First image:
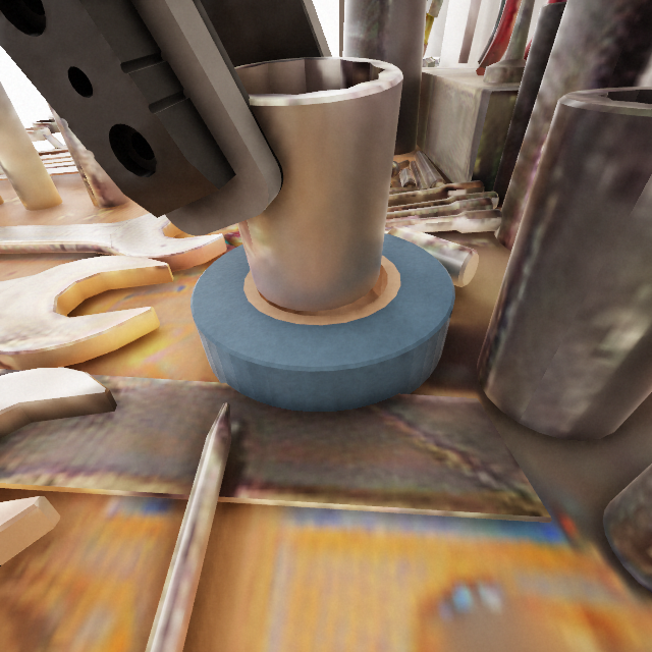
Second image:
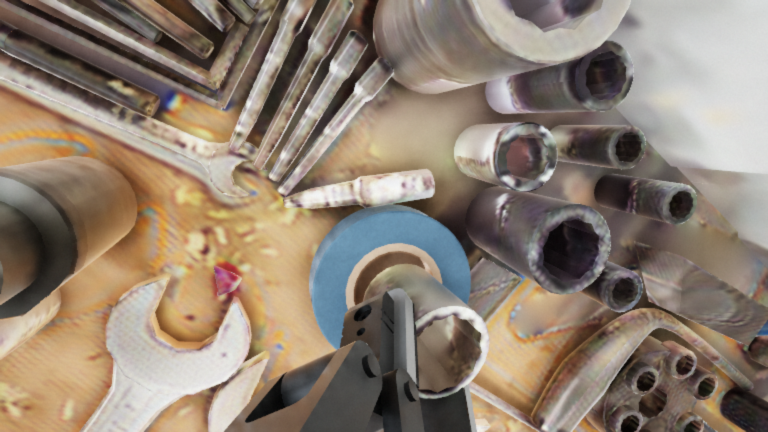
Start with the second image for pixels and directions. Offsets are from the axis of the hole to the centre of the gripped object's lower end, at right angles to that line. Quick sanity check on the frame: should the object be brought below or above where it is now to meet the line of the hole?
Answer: Above
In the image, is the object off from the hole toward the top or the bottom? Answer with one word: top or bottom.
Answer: bottom
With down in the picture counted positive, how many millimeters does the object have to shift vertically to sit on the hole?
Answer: -2 mm
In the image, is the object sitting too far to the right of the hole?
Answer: Yes
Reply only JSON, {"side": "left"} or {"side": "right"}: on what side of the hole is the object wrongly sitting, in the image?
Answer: {"side": "right"}
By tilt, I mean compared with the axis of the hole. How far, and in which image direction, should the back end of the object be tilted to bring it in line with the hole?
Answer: 5.4° to the left
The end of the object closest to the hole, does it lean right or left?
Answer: It leans left.
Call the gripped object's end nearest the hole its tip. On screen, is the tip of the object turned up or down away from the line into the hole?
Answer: up
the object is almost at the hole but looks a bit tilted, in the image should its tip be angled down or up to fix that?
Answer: its tip should be angled down.
